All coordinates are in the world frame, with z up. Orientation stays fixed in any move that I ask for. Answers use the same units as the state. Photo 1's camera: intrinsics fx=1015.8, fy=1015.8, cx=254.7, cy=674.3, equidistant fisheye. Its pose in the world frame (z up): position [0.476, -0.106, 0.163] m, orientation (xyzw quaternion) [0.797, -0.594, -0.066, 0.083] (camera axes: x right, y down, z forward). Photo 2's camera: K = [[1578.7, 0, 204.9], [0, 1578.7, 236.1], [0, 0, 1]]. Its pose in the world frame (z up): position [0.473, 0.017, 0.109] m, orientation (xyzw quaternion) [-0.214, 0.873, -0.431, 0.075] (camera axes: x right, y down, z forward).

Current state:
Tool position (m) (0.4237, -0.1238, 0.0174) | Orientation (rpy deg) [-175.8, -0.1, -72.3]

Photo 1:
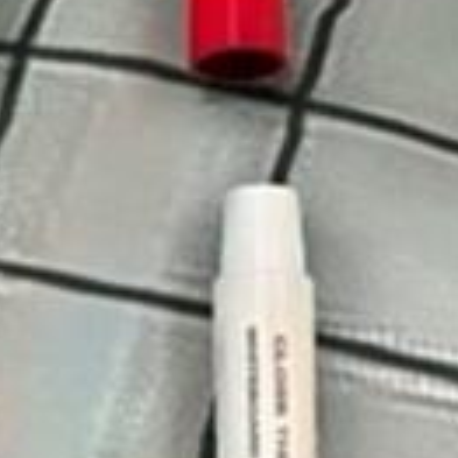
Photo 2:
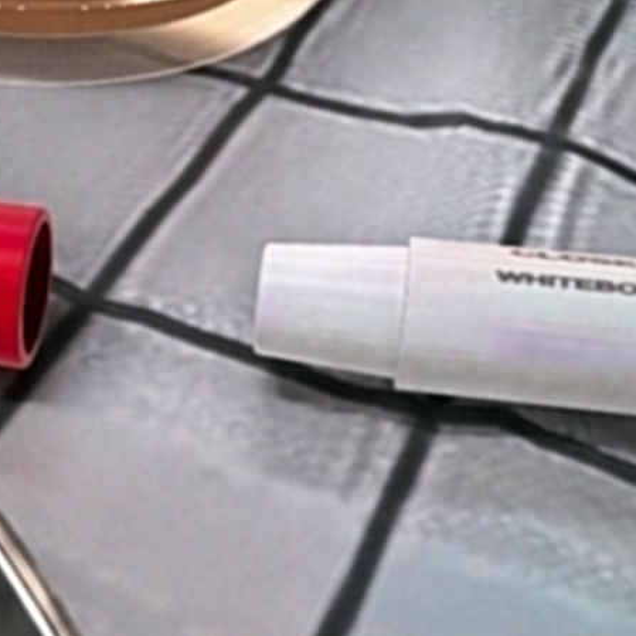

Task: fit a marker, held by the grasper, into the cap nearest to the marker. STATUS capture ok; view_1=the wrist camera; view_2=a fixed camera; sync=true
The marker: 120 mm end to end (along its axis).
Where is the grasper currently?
(0.4237, -0.1238, 0.0174)

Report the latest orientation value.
[-175.8, -0.1, -72.3]
